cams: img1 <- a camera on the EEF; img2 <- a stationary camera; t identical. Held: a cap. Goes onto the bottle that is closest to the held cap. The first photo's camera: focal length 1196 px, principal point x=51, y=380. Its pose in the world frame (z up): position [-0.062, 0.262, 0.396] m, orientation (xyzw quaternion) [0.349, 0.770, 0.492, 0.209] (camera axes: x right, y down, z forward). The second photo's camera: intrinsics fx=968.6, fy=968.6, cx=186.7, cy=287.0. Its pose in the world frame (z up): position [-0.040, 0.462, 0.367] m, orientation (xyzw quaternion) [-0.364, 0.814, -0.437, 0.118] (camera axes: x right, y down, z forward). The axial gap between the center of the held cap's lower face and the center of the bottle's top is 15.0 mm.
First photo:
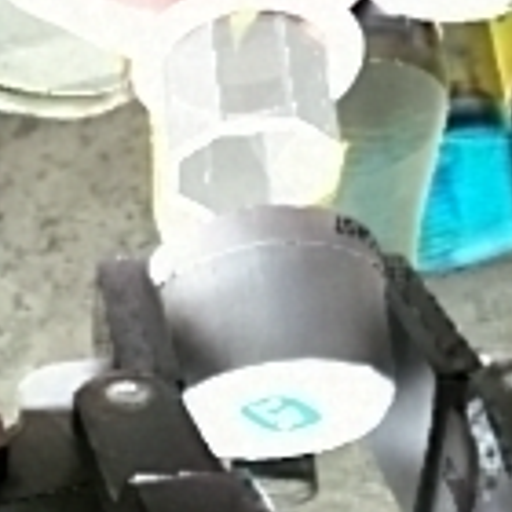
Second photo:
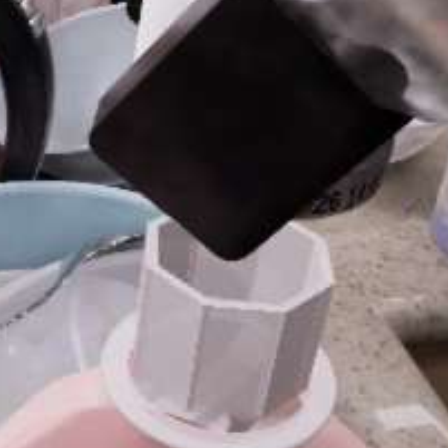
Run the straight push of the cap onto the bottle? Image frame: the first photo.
Yes. It's lined up and straight, so slide it straight on.
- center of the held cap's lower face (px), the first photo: x=261, y=266
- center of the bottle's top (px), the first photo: x=250, y=173
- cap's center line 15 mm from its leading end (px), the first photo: x=274, y=365
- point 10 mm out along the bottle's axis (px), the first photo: x=257, y=234
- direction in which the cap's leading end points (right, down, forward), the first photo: [-0.04, -0.90, 0.43]
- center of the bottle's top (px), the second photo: x=239, y=251
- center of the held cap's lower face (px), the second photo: x=255, y=149
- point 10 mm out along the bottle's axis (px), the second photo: x=252, y=185
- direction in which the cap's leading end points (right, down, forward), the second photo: [-0.13, 0.79, 0.60]
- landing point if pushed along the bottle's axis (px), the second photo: x=236, y=252
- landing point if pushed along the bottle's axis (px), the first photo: x=251, y=175
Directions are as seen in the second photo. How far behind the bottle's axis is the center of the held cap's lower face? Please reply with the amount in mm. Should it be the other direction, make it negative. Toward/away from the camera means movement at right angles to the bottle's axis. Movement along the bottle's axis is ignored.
-0.2
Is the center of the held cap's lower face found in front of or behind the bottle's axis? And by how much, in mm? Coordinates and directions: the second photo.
in front, 0.2 mm
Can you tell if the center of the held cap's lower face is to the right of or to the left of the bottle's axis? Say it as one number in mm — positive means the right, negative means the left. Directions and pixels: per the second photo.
-0.4
